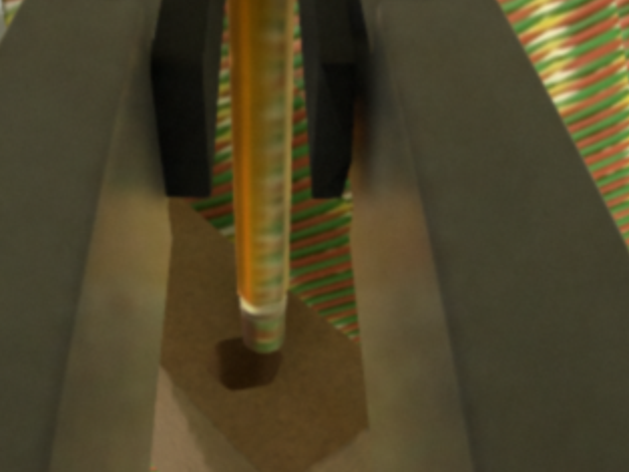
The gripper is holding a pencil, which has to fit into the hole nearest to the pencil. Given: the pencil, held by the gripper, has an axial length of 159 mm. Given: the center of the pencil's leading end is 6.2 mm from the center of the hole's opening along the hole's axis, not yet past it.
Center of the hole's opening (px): (244, 362)
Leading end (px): (263, 340)
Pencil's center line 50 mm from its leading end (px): (261, 102)
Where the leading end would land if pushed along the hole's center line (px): (264, 363)
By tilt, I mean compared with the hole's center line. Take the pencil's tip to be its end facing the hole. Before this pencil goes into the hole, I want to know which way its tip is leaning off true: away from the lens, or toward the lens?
Away from the lens
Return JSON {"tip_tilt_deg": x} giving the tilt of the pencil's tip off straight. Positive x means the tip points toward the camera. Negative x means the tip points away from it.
{"tip_tilt_deg": -4}
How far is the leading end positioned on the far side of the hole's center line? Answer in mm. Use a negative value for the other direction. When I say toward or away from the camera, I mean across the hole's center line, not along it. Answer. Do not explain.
0
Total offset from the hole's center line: 3 mm
